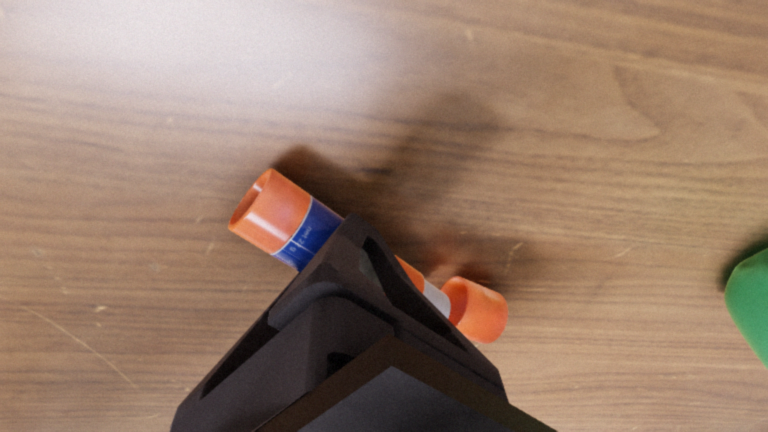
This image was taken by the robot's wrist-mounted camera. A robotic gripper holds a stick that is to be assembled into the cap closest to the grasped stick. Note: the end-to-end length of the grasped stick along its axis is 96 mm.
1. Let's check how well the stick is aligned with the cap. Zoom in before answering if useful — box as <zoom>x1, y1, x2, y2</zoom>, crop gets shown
<zoom>210, 102, 540, 432</zoom>
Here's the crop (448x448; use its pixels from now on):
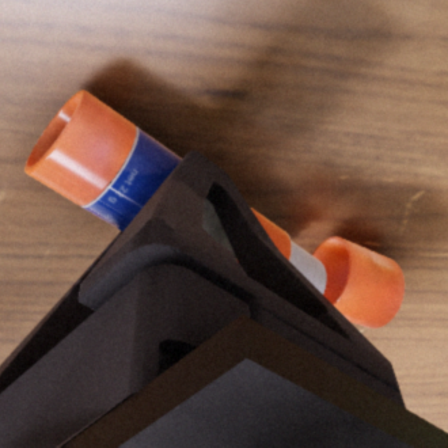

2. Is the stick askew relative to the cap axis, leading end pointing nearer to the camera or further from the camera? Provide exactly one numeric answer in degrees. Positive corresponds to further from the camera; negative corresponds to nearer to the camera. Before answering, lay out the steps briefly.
If it were straight, the stick would be seen about 58° from end-on
It's seen about 52° from end-on
Its rear end leans 58 - 52 = 6° nearer to the camera, so its leading end points further from the camera
Answer: +6

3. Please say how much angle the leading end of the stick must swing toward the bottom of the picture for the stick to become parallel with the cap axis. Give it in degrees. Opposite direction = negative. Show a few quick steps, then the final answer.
Leading end at x=299, y=290
50 mm back along its center line: x=186, y=216
If it were straight, that would be at x=165, y=244
The difference has a component of 32.9 px toward the top of the picture
At about 3.35 px/mm, that's 32.9 / 3.35 = 9.8 mm
Its rear end leans asin(9.8 / 50) = 11° that way, so its leading end points toward the bottom of the picture
Answer: -11

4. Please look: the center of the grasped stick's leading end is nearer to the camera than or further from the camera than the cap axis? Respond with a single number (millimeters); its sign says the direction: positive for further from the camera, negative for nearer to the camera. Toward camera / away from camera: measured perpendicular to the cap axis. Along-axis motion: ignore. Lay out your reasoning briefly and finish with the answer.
Leading end at x=299, y=290, cap at x=325, y=273
Gap along the axis ≈ 11.2 mm
Pushed straight in, it lands at x=325, y=299
Its miss has a component of 7.8 px nearer to the camera
Scale that way ≈ 1.66 px/mm
Offset = 7.8 / 1.66 = 4.7 mm
Answer: -4.7
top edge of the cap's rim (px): x=336, y=238
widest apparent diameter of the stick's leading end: 73 px
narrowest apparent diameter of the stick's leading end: 45 px
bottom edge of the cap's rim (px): x=314, y=308
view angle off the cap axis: 56°
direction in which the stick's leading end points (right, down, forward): [0.72, 0.54, 0.42]
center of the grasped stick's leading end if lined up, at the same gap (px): x=300, y=263
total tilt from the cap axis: 13°
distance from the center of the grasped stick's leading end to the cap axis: 9.8 mm
